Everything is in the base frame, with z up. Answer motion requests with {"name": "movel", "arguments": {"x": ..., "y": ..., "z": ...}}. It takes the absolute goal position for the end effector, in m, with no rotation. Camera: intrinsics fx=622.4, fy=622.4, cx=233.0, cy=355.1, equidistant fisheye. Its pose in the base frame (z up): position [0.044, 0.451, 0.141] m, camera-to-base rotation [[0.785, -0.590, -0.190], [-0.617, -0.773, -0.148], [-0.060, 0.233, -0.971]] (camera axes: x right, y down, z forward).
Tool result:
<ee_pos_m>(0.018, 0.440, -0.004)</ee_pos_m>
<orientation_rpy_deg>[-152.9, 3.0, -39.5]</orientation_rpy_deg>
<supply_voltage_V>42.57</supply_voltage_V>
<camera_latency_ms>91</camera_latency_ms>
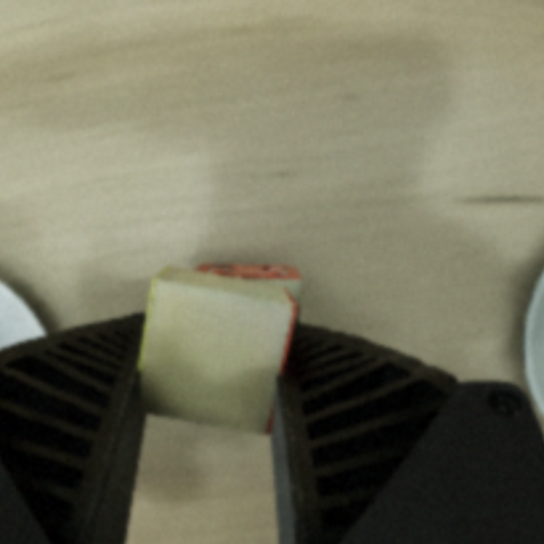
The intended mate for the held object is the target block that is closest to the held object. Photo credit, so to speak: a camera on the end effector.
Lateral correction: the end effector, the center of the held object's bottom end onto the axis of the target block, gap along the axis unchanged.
{"name": "movel", "arguments": {"x": 0.022, "y": 0.435, "z": -0.004}}

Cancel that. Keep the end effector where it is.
{"name": "movel", "arguments": {"x": 0.018, "y": 0.440, "z": -0.004}}

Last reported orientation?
[-152.9, 3.0, -39.5]
